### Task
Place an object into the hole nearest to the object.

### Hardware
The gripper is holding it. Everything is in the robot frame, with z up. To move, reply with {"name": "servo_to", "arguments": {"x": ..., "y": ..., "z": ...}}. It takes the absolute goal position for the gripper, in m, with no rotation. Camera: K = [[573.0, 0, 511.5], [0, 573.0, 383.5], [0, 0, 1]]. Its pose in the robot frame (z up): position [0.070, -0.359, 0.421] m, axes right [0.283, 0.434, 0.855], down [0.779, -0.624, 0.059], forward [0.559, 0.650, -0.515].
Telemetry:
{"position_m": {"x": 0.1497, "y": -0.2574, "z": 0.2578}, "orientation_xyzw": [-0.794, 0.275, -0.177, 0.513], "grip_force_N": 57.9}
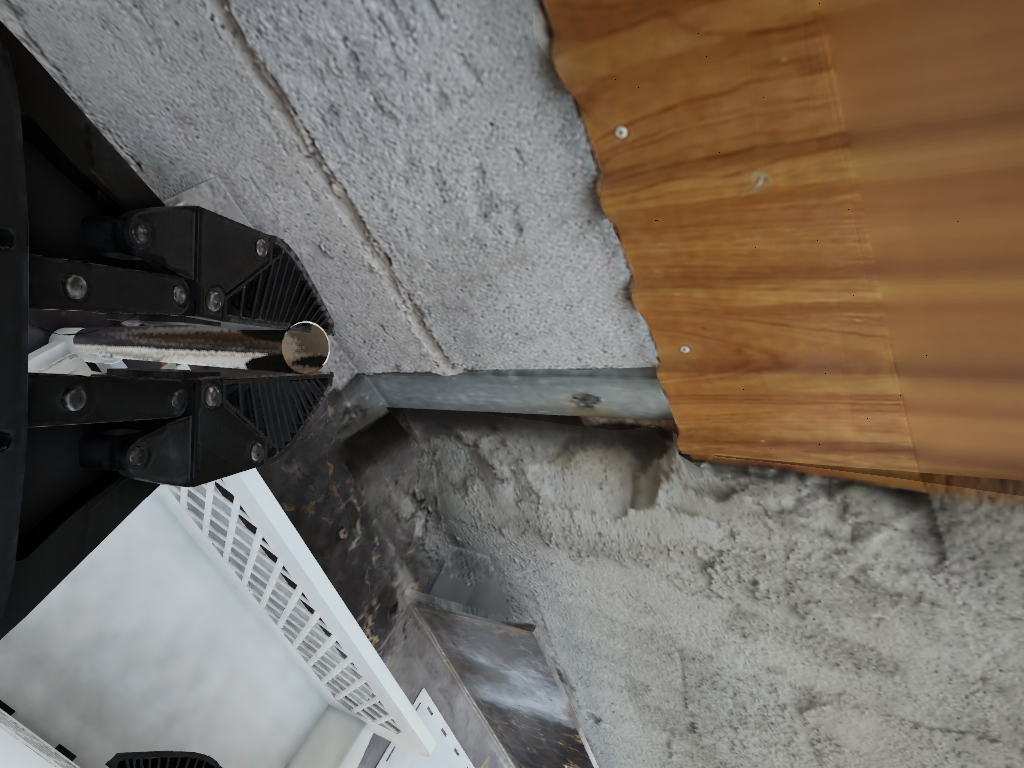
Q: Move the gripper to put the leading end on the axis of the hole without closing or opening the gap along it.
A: {"name": "servo_to", "arguments": {"x": 0.1581, "y": -0.2499, "z": 0.2578}}
